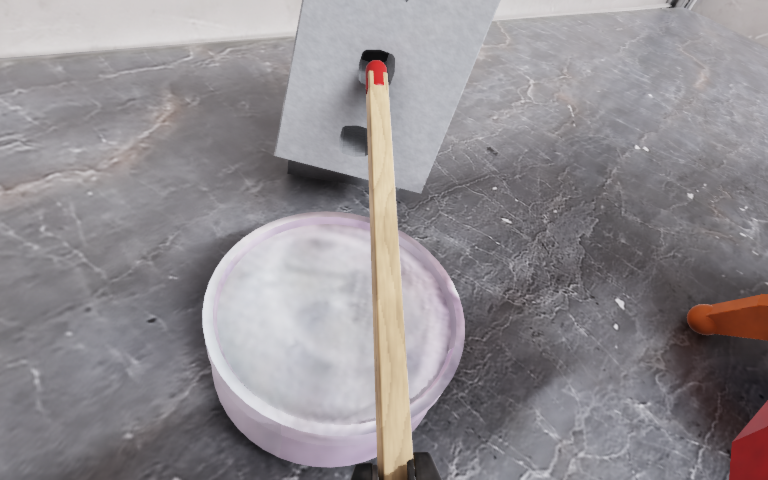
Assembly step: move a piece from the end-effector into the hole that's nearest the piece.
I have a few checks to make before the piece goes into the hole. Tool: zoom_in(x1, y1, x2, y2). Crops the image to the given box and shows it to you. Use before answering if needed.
zoom_in(320, 20, 460, 160)
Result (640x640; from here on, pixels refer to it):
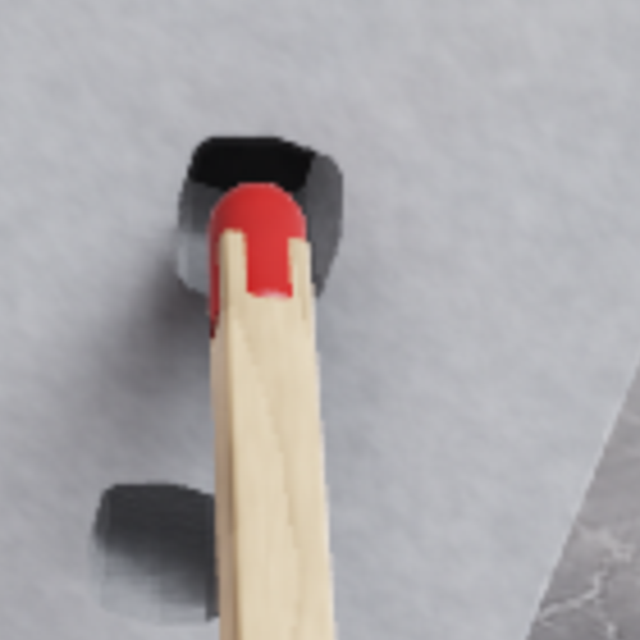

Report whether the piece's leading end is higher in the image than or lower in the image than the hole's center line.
Higher

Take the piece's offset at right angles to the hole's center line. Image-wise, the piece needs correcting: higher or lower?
Lower
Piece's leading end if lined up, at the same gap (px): [259, 229]
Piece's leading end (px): [255, 202]
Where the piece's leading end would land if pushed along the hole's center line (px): [254, 196]

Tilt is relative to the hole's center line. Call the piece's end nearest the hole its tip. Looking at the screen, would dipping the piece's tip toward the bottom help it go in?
Yes

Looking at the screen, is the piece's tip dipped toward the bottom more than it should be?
No
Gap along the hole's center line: 1.5 mm
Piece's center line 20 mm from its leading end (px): [264, 396]
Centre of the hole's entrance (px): [259, 223]
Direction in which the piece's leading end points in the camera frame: [-0.04, -0.87, 0.50]
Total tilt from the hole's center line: 24°
